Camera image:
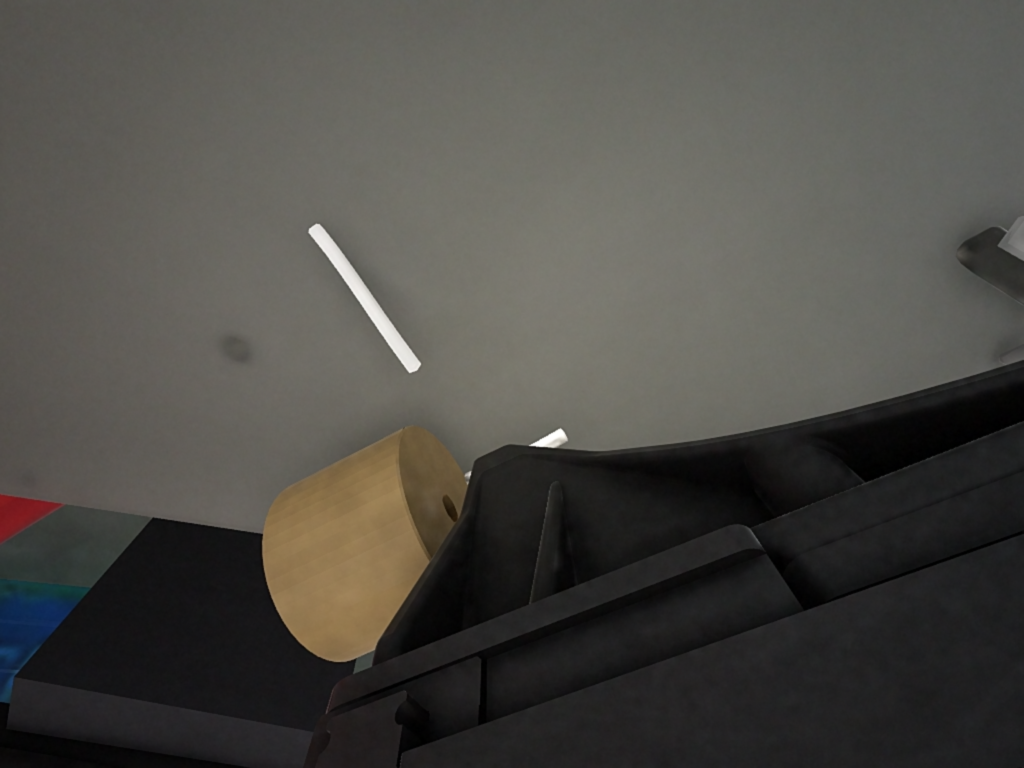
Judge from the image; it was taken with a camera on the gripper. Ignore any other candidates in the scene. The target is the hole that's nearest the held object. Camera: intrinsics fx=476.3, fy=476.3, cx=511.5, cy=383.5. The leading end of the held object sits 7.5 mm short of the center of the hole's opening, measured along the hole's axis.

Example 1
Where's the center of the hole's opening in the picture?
(450, 507)

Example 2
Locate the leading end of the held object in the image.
(467, 479)

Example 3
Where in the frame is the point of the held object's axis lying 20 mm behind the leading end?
(527, 451)

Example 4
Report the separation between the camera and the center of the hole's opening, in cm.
14.2 cm

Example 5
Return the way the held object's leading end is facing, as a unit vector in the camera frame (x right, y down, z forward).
[-0.87, 0.44, 0.23]

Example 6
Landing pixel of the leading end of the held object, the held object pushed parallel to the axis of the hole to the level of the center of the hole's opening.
(445, 490)

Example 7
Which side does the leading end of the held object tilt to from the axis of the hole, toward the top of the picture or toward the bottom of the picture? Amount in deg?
1 degree up

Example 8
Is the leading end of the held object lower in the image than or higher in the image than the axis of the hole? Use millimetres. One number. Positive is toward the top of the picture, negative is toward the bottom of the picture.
+5

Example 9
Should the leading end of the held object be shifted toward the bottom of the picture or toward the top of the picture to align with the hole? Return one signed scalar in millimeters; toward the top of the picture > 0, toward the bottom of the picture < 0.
-5

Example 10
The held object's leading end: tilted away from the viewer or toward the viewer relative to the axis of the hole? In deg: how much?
6 degrees away

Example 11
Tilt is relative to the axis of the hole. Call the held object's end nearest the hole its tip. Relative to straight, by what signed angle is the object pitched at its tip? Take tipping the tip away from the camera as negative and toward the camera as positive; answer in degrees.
-6°

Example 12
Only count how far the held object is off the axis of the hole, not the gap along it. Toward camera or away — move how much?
2 mm toward the camera.

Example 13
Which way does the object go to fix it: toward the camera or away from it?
Toward the camera, 2 mm.
